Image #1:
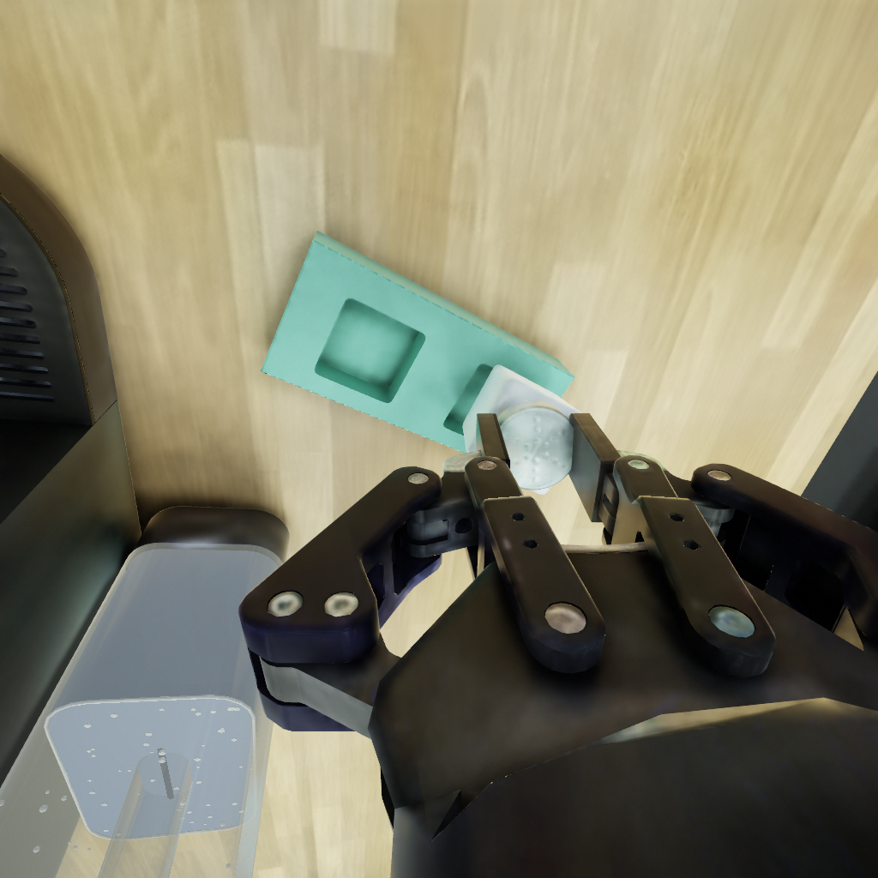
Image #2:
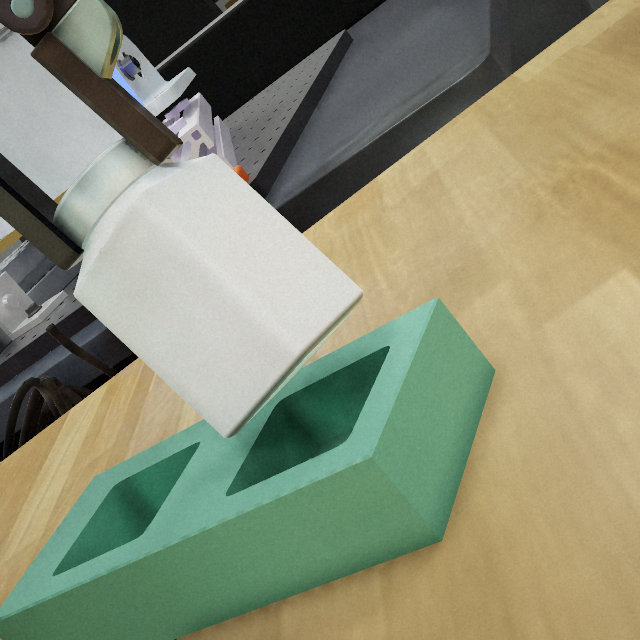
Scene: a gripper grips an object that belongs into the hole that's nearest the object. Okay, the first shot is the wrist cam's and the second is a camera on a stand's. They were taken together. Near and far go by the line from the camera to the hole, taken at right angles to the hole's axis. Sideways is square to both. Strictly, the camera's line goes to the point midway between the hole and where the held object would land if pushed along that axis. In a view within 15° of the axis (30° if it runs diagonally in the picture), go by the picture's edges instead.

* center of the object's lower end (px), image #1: (510, 412)
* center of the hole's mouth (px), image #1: (492, 409)
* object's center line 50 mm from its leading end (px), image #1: (527, 438)
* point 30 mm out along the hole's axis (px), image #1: (509, 440)
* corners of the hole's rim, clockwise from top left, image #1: (480, 361), (544, 393), (503, 452), (440, 426)
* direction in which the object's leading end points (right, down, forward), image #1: [0.01, -0.25, 0.97]
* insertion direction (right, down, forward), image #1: [-0.15, -0.52, 0.84]
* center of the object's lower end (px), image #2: (299, 367)
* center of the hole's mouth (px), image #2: (308, 419)
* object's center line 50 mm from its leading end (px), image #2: (145, 223)
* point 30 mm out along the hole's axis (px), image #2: (227, 324)
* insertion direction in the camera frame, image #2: [0.61, 0.74, 0.27]
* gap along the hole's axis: 10.4 mm
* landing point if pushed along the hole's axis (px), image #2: (326, 399)
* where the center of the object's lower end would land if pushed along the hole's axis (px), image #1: (504, 402)
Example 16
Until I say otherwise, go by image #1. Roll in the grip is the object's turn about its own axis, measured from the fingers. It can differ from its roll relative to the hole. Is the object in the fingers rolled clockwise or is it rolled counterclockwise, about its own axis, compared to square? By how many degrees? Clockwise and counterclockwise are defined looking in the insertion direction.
clockwise, 28.2°
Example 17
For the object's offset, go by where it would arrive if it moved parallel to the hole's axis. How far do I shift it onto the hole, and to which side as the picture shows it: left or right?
6.8 mm to the left
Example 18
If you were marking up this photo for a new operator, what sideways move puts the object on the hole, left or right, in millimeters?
Left, 6.8 mm
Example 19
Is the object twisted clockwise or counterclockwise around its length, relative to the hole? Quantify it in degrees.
counterclockwise, 0.7°
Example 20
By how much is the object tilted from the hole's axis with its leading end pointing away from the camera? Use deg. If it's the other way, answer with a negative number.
19.5
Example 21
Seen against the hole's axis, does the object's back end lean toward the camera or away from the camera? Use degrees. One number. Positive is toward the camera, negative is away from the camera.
19.5
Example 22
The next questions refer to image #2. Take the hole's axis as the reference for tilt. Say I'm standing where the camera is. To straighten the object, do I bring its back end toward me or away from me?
Toward
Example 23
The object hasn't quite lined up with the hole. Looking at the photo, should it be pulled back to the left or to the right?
It should be pulled back to the left.
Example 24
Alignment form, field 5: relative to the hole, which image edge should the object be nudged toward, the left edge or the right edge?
Left edge
